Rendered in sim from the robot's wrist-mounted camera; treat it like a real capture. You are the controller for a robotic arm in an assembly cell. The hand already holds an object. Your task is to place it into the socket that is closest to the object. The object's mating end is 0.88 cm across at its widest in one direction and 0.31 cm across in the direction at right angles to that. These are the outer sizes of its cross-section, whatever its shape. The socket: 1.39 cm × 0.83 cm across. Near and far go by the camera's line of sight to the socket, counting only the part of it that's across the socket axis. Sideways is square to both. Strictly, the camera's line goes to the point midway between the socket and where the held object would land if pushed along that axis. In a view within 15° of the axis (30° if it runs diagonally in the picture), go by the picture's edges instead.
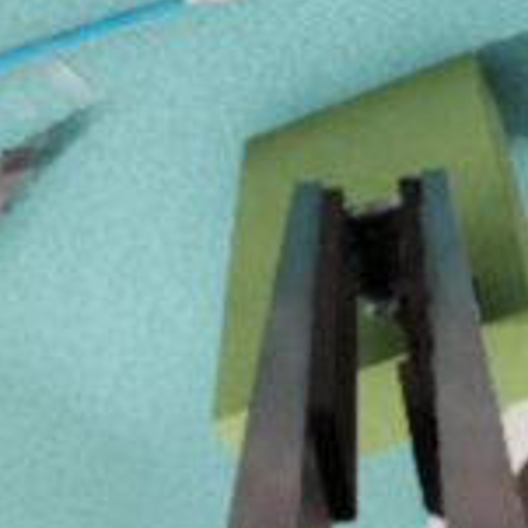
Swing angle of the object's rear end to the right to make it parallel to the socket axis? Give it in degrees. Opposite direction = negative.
-10

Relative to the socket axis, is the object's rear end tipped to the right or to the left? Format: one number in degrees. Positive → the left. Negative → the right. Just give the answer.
-10

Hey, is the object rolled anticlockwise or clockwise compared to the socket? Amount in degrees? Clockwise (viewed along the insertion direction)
4° anticlockwise

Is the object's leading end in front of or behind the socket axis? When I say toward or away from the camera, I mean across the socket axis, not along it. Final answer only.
Behind

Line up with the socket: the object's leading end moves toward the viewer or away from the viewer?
Toward

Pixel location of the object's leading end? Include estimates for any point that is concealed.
(391, 308)

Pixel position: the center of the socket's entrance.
(434, 309)

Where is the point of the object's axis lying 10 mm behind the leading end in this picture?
(376, 255)

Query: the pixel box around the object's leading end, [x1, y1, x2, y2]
[365, 295, 417, 318]

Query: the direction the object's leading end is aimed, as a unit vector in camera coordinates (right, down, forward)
[0.19, 0.81, 0.56]

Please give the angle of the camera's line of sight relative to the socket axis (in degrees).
54

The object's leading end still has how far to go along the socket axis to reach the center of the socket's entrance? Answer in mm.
1.5 mm

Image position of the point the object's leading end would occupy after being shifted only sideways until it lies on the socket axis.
(430, 301)

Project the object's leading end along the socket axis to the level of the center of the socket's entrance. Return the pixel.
(395, 315)
